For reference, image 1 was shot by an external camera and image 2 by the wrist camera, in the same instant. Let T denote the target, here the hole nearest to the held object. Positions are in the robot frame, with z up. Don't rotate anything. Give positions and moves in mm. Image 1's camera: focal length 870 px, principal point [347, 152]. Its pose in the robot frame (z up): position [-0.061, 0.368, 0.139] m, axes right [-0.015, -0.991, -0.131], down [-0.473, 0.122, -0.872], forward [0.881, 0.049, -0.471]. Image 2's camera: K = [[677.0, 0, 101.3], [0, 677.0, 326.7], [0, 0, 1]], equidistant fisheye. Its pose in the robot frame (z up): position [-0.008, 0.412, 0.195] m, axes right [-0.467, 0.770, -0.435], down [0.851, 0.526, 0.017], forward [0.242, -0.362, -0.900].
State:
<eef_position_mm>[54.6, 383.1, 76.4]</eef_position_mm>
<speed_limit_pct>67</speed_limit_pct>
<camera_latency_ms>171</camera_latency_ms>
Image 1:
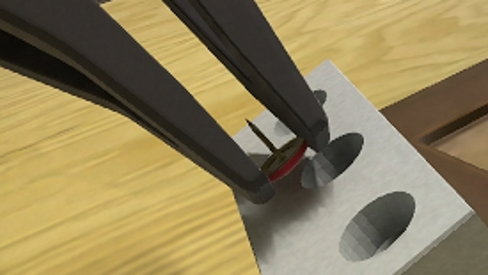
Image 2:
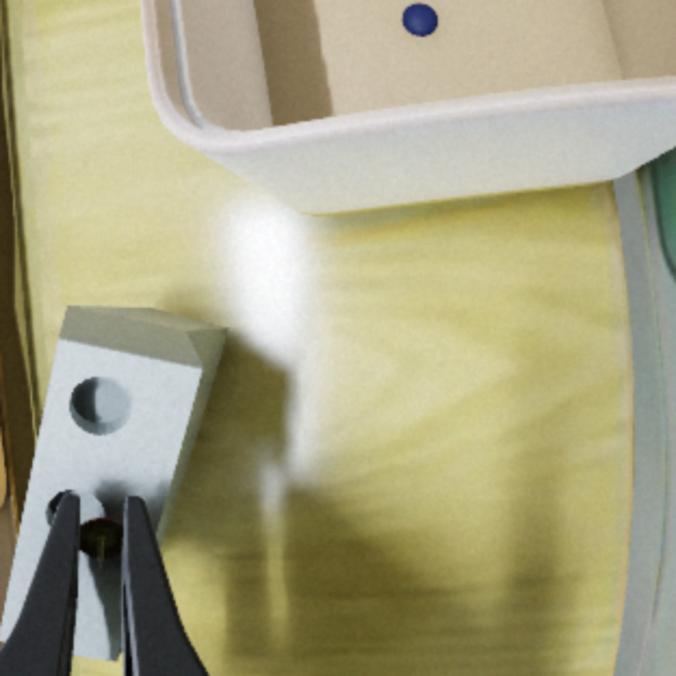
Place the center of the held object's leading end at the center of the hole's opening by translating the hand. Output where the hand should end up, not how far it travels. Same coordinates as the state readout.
[55.3, 376.4, 76.6]
